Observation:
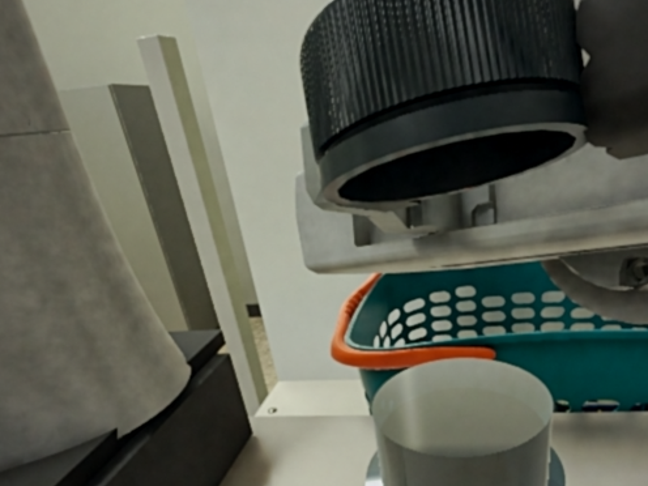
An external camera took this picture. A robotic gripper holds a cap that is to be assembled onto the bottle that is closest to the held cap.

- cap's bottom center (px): [452, 173]
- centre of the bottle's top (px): [460, 399]
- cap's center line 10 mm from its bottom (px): [441, 102]
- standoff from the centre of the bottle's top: 38.6 mm
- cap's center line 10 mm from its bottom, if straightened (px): [449, 96]
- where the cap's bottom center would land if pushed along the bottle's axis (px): [461, 394]
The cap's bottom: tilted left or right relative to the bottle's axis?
right
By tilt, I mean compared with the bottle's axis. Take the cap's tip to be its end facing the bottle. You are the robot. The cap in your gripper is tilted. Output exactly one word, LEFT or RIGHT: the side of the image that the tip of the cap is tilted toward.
RIGHT
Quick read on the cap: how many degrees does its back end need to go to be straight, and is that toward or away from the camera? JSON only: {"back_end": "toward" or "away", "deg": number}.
{"back_end": "toward", "deg": 17.2}
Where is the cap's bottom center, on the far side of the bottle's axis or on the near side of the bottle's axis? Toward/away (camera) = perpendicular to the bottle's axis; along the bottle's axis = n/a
far side
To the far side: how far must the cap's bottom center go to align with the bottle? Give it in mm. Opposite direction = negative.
-1.8
